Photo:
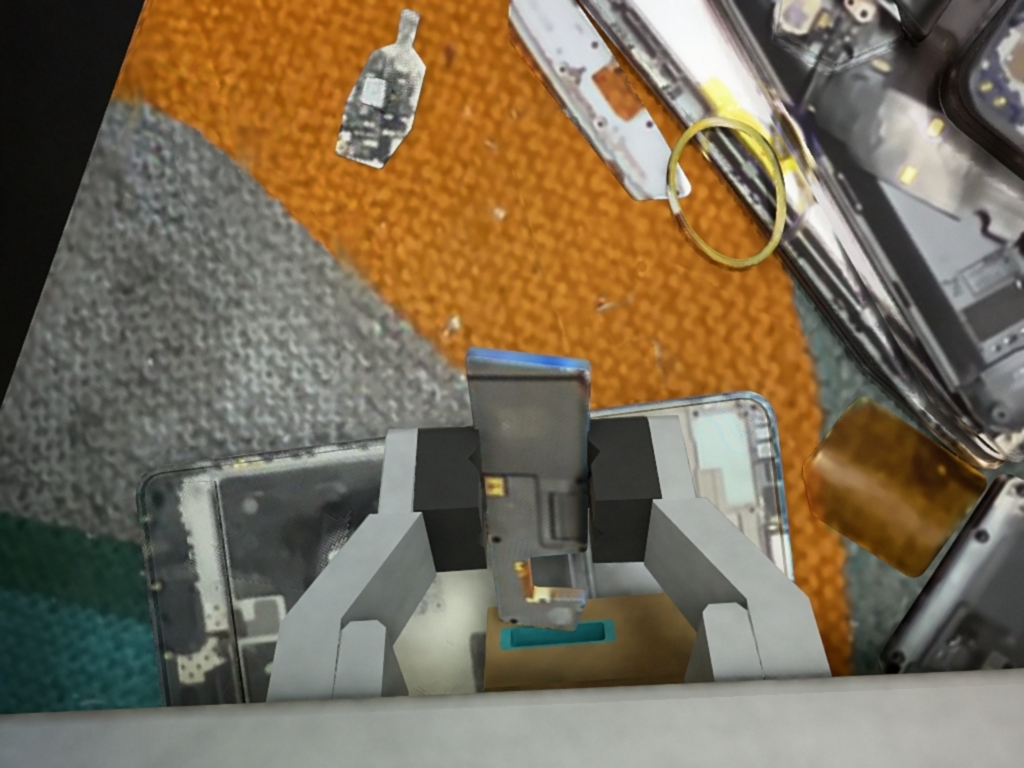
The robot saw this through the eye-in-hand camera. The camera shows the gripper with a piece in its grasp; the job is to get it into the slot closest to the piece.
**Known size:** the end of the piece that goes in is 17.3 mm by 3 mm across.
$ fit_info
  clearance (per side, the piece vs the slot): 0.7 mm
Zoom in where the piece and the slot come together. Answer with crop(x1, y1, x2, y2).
crop(370, 380, 730, 740)
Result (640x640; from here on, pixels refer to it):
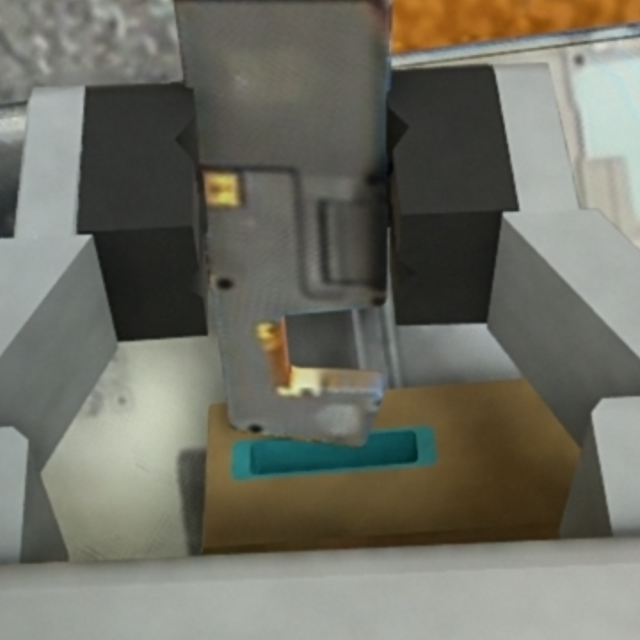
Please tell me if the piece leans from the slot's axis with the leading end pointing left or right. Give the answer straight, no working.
Left
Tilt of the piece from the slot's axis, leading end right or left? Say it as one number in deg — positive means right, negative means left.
-5
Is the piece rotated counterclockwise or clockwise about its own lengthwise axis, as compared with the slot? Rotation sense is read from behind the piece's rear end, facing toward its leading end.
Clockwise
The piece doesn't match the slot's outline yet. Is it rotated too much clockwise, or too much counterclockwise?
It's rotated too much clockwise.
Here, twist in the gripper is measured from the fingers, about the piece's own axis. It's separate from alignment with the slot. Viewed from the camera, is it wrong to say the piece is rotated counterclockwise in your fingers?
Yes
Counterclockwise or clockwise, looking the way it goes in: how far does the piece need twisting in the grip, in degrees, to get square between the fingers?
counterclockwise, 7 degrees
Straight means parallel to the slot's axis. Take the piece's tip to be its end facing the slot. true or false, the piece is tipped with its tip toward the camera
false
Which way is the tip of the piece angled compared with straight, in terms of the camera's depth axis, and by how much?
Away from the camera, 6°
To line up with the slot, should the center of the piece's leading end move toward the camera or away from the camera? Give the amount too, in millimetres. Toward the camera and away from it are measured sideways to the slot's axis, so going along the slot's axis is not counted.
Toward, 0.4 mm
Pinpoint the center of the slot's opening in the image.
[333, 452]
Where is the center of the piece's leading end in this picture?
[302, 434]
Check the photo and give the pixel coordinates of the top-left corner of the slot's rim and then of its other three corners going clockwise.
[250, 443], [415, 430], [418, 462], [249, 475]
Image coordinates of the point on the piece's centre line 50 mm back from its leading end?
[292, 102]
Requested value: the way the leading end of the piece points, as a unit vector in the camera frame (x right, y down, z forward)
[0.04, 0.77, 0.63]
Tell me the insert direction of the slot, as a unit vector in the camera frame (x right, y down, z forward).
[0.14, 0.82, 0.56]
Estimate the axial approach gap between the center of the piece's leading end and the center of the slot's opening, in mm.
3.4 mm
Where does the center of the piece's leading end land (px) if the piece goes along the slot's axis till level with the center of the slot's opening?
[306, 454]
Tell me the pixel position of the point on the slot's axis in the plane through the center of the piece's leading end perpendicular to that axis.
[329, 432]
